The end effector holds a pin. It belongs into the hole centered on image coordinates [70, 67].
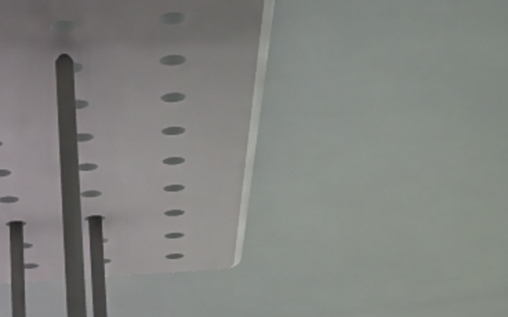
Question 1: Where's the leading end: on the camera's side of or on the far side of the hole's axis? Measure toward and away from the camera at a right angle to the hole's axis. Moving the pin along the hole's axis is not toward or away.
camera's side

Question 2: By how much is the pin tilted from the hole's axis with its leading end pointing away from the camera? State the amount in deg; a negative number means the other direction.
1

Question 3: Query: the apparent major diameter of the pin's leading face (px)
18

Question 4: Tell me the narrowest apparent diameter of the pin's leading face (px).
7

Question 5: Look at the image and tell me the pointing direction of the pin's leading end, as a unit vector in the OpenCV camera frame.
[-0.05, -0.89, 0.45]

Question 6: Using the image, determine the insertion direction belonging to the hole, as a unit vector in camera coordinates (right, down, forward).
[-0.05, -0.90, 0.44]

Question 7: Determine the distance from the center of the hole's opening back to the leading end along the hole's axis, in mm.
0.9

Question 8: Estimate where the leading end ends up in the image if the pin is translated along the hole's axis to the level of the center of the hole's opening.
(63,46)

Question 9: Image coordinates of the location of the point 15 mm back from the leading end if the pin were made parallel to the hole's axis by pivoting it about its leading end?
(71,209)
